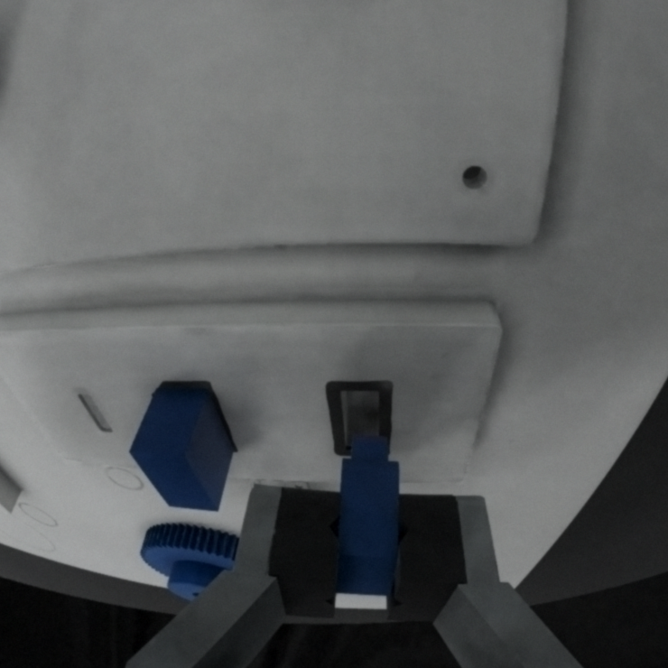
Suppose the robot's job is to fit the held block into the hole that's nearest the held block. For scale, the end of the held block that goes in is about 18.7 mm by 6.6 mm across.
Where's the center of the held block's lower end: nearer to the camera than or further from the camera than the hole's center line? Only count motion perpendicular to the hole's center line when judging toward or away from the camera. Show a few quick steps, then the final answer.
Leading end at [366, 473], hole at [360, 422]
Gap along the axis ≈ 8.9 mm
Pushed straight in, it lands at [367, 438]
Its miss has a component of 15.4 px further from the camera
Scale that way ≈ 2.89 px/mm
Offset = 15.4 / 2.89 = 5.3 mm
=> further

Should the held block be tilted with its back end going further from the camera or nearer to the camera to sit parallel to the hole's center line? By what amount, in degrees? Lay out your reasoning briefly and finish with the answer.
If it were straight, the held block would be seen about 58° from end-on
It's seen about 38° from end-on
Its back end leans 58 - 38 = 20° nearer to the camera, so its leading end points further from the camera
=> further, 20 degrees

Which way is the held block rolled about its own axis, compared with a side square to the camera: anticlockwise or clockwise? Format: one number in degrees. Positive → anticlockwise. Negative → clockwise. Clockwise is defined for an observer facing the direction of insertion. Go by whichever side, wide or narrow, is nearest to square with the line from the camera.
-4

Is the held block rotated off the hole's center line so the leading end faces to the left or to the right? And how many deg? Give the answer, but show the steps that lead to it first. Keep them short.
Leading end at [366, 473]
20 mm back along its center line: [365, 546]
If it were straight, that would be at [363, 567]
The difference has a component of 1.0 px to the right
At about 5.87 px/mm, that's 1.0 / 5.87 = 0.2 mm
Its back end leans asin(0.2 / 20) = 1° that way, so its leading end points to the left
=> left, 1 degree

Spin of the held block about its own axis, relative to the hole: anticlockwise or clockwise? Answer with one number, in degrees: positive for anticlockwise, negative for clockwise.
-5

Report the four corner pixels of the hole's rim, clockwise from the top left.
[339, 390], [379, 390], [379, 450], [345, 449]

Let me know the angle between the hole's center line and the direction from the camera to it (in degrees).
52 degrees

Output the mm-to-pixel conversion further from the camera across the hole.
3.0

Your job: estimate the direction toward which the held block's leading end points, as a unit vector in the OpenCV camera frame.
[0.02, -0.38, 0.92]
